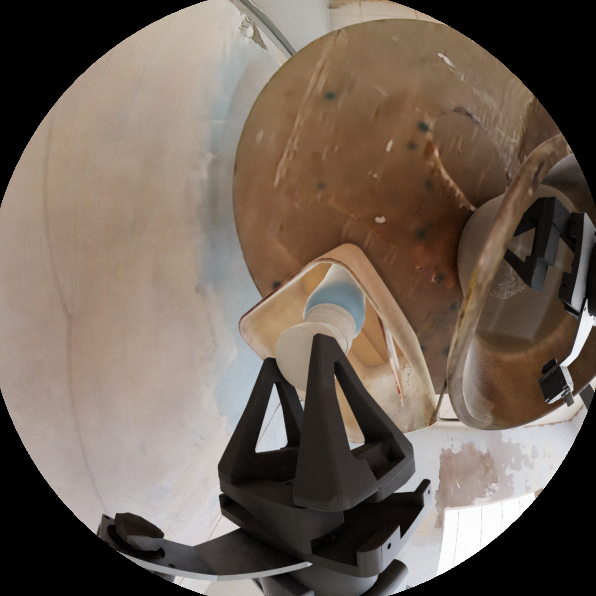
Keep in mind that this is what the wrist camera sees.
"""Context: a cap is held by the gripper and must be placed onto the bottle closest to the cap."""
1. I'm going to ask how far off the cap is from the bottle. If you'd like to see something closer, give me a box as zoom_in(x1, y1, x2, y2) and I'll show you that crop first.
zoom_in(290, 300, 390, 400)
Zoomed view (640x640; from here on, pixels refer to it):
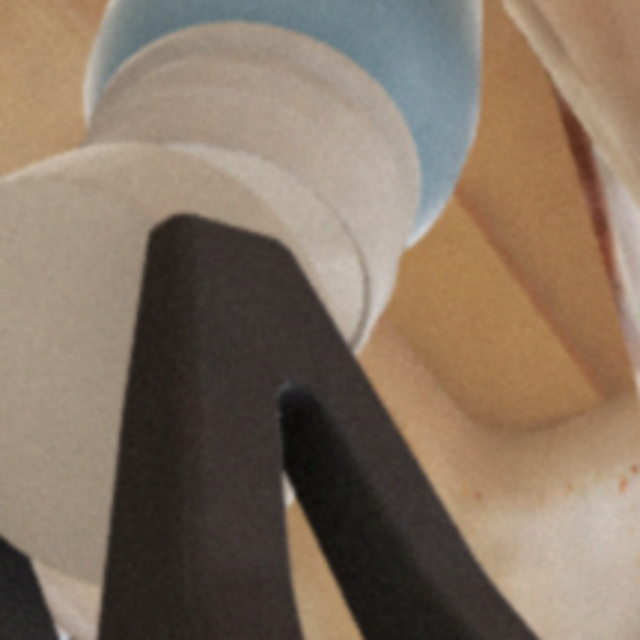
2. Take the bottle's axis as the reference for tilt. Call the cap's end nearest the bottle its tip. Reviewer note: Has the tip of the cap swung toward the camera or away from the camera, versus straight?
The tip has swung 10° away from the camera.
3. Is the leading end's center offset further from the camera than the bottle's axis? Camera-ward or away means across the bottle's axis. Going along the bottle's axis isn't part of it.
Yes
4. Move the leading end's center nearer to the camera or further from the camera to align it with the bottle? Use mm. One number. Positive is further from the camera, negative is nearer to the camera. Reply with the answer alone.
-2
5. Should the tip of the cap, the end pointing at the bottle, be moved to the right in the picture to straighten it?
No
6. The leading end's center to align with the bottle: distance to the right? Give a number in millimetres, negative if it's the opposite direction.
3
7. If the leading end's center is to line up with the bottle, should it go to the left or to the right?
Right
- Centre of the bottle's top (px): [208, 282]
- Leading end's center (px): [152, 344]
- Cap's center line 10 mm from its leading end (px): [94, 380]
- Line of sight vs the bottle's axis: 40°
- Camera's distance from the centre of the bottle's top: 14.0 cm
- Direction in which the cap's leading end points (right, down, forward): [0.58, -0.13, 0.80]
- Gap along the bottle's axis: 9 mm
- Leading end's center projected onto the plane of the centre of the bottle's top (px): [176, 288]
